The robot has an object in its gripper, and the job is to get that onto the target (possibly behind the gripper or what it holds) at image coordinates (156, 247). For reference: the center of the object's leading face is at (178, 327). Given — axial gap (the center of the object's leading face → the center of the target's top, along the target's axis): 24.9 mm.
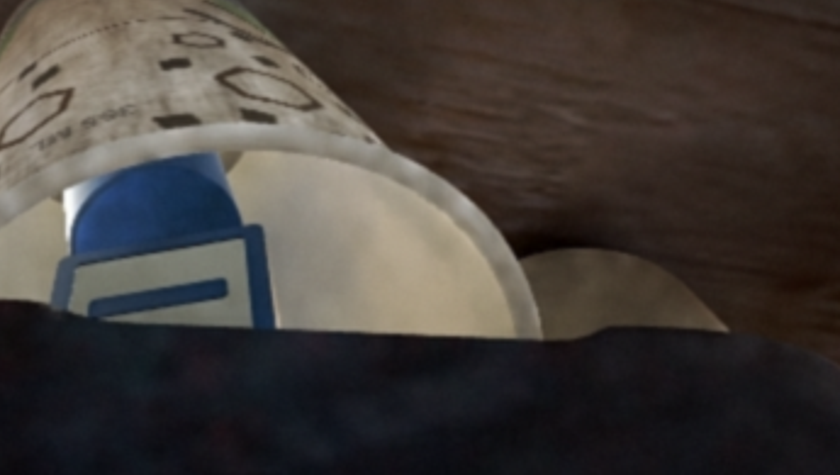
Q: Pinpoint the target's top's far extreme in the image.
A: (173, 319)
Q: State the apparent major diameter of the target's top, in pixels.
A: 177
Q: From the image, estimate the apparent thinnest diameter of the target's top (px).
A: 150
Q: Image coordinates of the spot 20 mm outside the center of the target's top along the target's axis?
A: (172, 318)
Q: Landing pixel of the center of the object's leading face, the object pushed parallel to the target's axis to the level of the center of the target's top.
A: (157, 237)
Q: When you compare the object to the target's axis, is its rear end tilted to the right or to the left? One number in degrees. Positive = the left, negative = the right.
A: +6
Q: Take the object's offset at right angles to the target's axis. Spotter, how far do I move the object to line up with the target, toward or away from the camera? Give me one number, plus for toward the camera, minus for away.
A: -1.8 mm
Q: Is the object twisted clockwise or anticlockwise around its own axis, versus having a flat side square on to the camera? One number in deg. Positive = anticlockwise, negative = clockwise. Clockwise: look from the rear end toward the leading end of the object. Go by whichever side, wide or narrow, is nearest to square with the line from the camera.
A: +7
